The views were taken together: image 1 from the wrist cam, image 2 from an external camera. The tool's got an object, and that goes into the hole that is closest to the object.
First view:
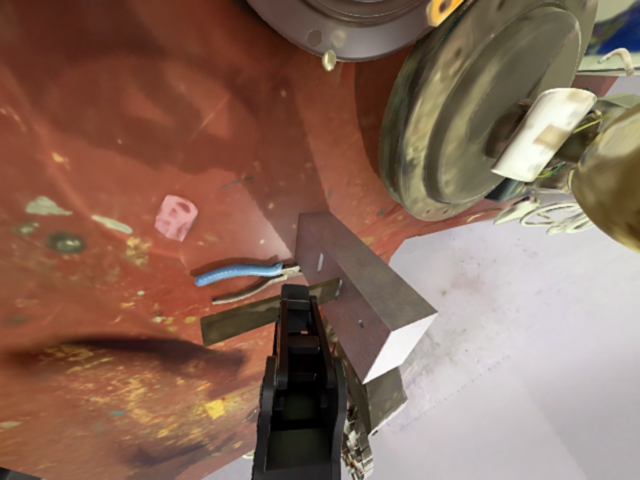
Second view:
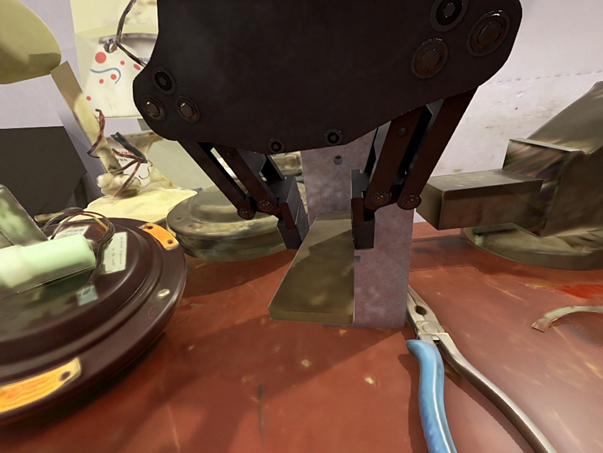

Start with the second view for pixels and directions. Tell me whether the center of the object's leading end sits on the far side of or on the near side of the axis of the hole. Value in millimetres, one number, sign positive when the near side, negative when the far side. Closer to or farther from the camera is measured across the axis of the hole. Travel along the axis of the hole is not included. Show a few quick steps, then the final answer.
The second view: leading end at (336, 214), hole at (341, 214)
The first view: leading end at (336, 289), hole at (337, 289)
Let g be the gap along the axis, d the offset away from the second view's camera, and s the offset to the right in the second view
s ≈ -3.1 mm
In the second view it looks -0.3 mm out along the axis: 0.39 g + 0.92 d + 0.02 s = -0.3
In the first view it looks 1.1 mm out along the axis: 0.88 g + 0.27 d + 0.38 s = 1.1
Solving: g = 3.1 mm, d = -1.6 mm
=> 1.6
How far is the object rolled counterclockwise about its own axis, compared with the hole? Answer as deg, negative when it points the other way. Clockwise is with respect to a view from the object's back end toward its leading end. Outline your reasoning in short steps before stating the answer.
Across its leading end, its midline runs from (318, 215) to (354, 213)
Matched to the hole, that would run from (318, 215) to (354, 213)
So it's rolled about 0°
=> 0
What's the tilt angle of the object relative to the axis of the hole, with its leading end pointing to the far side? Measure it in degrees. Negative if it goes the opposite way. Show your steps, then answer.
Leading end at (336, 214)
50 mm back along its center line: (327, 245)
If it were straight, that would be at (335, 257)
The difference has a component of 11.6 px to the near side
At about 1.92 px/mm, that's 11.6 / 1.92 = 6.0 mm
Its back end leans asin(6.0 / 50) = 7° that way, so its leading end points to the far side
=> 7
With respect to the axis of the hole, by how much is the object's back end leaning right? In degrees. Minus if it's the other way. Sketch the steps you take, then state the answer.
Leading end at (336, 214)
50 mm back along its center line: (327, 245)
If it were straight, that would be at (335, 257)
The difference has a component of 7.7 px left
At about 2.27 px/mm, that's 7.7 / 2.27 = 3.4 mm
Its back end leans asin(3.4 / 50) = 4° that way, so its leading end points right
=> -4
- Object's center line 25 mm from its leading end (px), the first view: (310, 297)
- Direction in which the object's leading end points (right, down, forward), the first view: [0.83, -0.12, 0.55]
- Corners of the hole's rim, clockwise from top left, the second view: (322, 211), (360, 209), (360, 217), (323, 219)
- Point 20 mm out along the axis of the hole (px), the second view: (341, 228)
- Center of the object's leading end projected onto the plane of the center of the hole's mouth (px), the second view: (336, 212)
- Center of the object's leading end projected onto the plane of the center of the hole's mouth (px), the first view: (339, 288)
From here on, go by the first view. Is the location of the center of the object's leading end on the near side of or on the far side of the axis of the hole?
Near side
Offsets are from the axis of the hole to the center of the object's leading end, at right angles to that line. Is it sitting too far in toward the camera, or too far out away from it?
Too far in toward the camera
